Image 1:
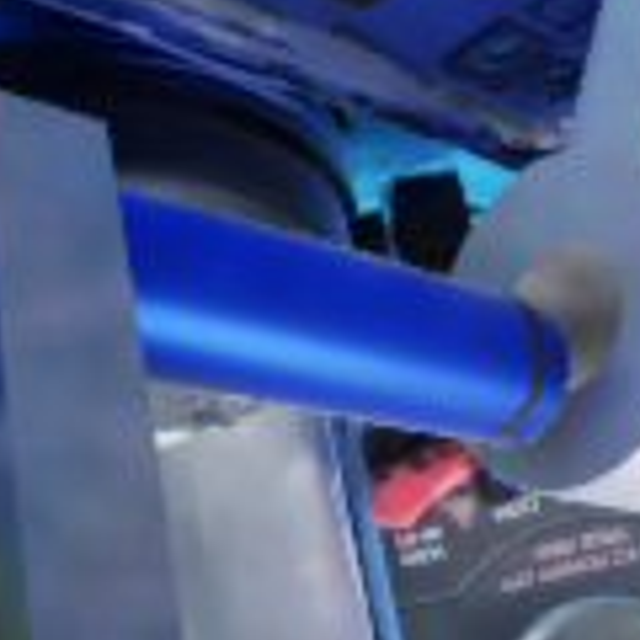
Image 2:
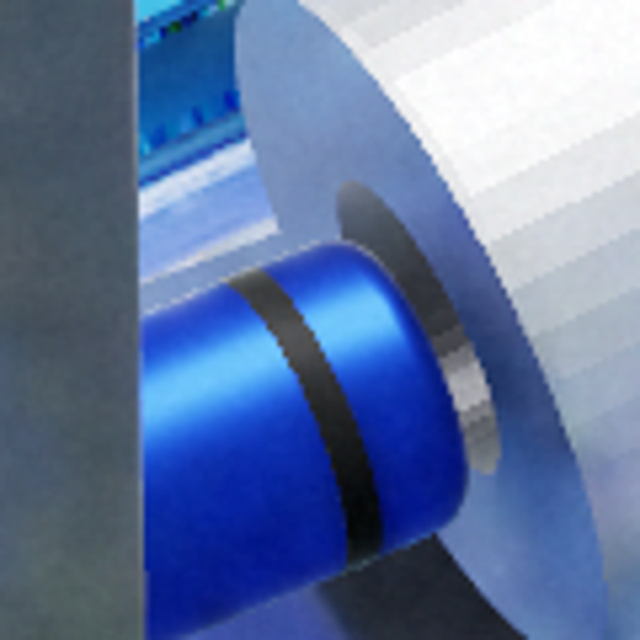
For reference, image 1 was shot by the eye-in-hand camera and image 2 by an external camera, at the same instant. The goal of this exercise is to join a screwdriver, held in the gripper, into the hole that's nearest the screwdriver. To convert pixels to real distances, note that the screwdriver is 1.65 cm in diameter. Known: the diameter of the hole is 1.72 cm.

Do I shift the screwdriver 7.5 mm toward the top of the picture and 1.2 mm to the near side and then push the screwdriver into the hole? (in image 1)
No. Tilt the screwdriver's back end 3.7° to the far side, pivoting on its leading end. Then make that move, and push it straight in.
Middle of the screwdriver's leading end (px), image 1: (519, 374)
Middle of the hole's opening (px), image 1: (562, 316)
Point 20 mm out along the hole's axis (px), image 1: (443, 280)
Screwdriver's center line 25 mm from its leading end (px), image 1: (370, 339)
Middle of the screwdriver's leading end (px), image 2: (412, 372)
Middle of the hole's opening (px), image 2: (417, 326)
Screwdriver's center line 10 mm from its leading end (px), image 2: (240, 444)
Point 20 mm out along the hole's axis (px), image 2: (85, 491)
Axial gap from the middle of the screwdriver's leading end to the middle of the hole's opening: 3.2 mm
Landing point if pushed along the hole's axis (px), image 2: (466, 345)
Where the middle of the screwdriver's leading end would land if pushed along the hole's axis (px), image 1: (537, 379)

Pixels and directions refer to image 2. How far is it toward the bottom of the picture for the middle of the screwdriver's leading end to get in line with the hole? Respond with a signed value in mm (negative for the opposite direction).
-2.0
